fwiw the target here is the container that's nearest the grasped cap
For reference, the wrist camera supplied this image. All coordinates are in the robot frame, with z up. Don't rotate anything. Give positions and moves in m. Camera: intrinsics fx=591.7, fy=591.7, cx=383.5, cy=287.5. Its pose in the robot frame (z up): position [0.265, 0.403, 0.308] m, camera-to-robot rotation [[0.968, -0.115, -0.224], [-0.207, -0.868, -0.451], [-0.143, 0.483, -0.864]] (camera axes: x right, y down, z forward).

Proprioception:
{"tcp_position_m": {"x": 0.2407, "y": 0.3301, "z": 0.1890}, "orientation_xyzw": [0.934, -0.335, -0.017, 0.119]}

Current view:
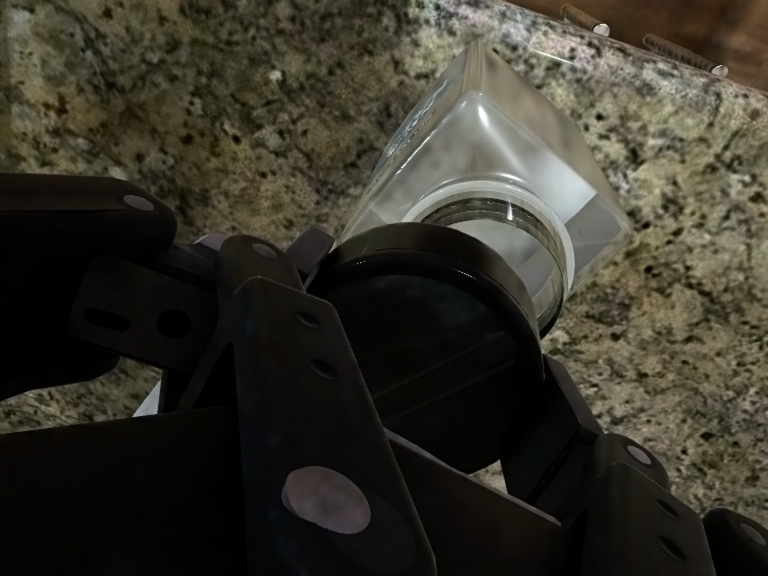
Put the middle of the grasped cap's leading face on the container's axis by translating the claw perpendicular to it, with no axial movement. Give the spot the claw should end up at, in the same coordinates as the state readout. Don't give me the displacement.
{"x": 0.2536, "y": 0.3204, "z": 0.1890}
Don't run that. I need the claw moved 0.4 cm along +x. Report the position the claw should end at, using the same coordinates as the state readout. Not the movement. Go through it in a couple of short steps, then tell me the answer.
Now at {"x": 0.2407, "y": 0.3301, "z": 0.1890}
Move by {"x": 0.0040, "y": 0.0000, "z": 0.0000}
x: 0.2407 + 0.0040 = 0.2447
y: 0.3301 + 0.0000 = 0.3301
z: 0.1890 + 0.0000 = 0.1890
Answer: {"x": 0.2447, "y": 0.3301, "z": 0.1890}
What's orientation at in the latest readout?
[0.934, -0.335, -0.017, 0.119]
